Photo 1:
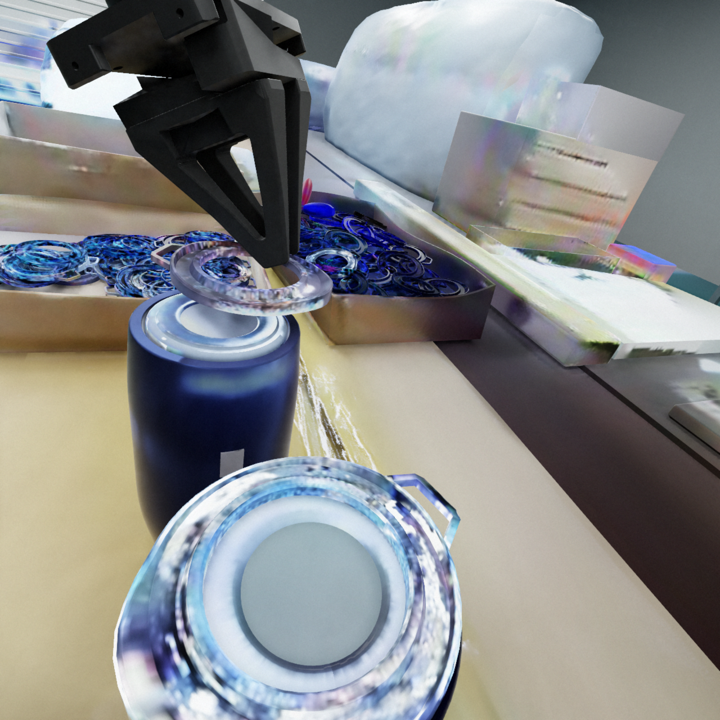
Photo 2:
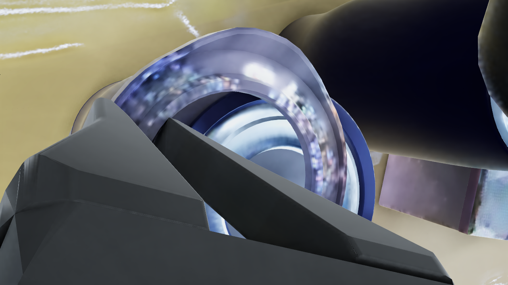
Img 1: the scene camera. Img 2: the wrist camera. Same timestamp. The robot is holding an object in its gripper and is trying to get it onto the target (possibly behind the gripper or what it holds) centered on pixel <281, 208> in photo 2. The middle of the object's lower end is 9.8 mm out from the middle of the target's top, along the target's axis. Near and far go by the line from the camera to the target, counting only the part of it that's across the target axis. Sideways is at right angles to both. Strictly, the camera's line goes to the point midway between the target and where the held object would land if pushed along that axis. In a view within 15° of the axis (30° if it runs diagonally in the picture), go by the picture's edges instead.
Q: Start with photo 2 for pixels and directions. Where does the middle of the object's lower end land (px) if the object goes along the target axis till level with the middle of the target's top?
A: (210, 181)

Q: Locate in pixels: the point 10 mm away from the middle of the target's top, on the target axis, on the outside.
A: (298, 216)

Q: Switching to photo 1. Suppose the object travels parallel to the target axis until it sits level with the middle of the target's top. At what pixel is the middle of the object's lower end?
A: (245, 297)

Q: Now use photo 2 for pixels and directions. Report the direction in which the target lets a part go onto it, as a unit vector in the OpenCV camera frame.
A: [-0.43, -0.11, 0.90]

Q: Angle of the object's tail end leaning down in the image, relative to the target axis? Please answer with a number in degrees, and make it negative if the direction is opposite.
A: 0

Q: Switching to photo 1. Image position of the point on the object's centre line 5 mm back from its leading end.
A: (247, 269)

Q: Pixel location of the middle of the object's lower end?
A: (246, 279)

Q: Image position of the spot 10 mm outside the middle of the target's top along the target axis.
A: (218, 296)

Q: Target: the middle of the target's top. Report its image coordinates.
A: (217, 316)

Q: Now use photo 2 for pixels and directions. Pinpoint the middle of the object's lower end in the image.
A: (223, 187)

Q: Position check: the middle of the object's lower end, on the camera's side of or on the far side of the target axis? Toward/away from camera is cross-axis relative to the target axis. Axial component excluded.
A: Camera's side

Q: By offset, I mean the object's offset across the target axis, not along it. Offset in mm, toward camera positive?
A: 24.0 mm

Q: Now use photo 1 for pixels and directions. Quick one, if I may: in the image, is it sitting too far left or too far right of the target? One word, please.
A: right
